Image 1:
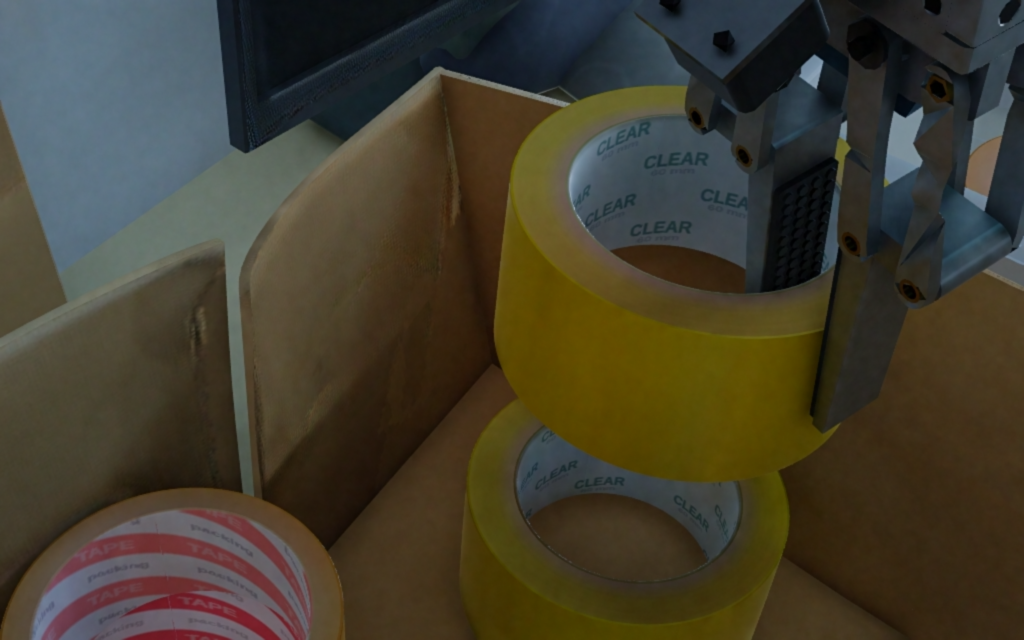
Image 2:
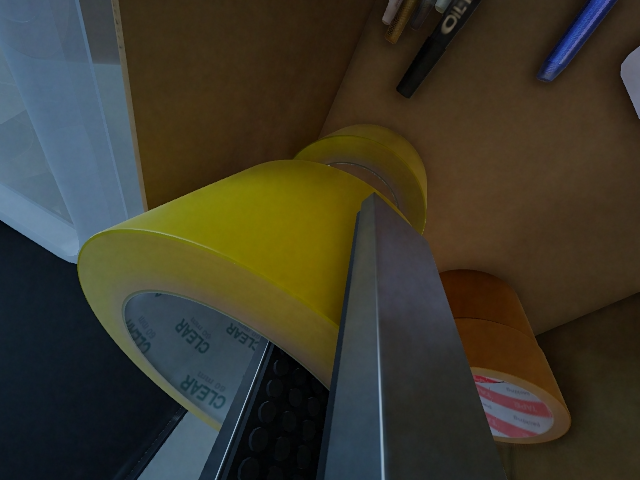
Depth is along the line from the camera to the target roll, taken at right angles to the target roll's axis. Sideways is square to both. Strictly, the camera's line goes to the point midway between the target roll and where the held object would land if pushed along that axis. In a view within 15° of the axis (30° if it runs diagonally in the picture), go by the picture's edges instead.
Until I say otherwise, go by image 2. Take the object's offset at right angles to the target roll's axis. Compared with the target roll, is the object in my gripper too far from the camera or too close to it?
It's too close to the camera.
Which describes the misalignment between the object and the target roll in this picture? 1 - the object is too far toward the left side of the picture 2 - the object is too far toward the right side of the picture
2
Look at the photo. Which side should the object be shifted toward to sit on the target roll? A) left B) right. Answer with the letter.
A
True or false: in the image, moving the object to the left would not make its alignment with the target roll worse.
True
